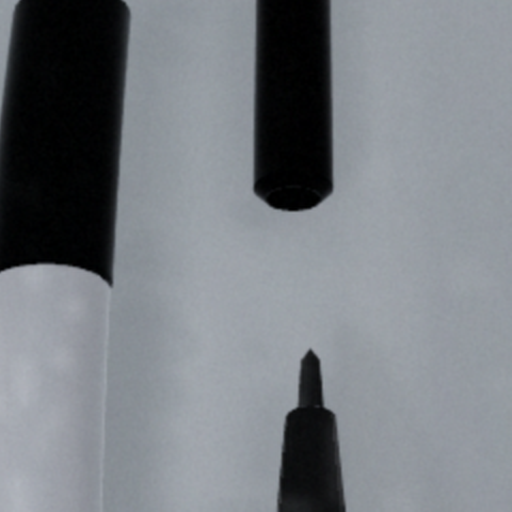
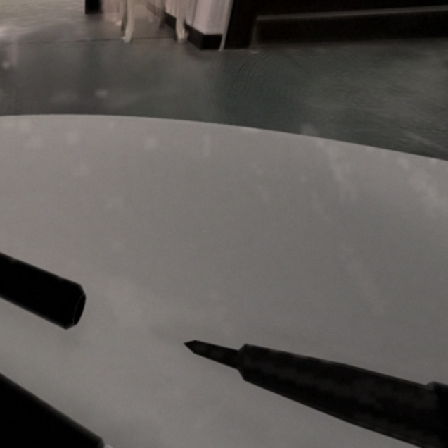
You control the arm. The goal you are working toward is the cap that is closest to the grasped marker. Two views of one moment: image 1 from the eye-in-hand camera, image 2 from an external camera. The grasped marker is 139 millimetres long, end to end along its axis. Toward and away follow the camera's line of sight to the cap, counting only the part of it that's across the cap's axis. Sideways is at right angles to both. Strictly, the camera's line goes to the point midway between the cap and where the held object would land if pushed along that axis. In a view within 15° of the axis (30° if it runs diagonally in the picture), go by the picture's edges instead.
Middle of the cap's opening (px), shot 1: (293, 199)
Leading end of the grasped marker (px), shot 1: (310, 347)
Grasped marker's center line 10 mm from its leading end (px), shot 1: (310, 418)
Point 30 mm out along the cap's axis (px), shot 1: (293, 421)
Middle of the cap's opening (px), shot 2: (79, 309)
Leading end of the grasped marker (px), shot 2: (183, 343)
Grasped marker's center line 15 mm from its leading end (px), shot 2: (280, 372)
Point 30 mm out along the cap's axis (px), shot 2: (236, 379)
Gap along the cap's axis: 2.1 cm
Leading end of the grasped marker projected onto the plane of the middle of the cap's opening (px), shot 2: (83, 300)
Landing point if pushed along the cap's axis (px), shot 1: (309, 196)
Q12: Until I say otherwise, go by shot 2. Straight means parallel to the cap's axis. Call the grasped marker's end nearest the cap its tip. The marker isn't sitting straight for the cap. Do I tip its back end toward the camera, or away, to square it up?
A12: Away
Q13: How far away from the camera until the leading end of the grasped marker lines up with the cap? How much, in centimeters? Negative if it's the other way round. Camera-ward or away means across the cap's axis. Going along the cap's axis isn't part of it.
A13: 0.0
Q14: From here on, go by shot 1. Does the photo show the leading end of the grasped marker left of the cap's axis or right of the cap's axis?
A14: Right
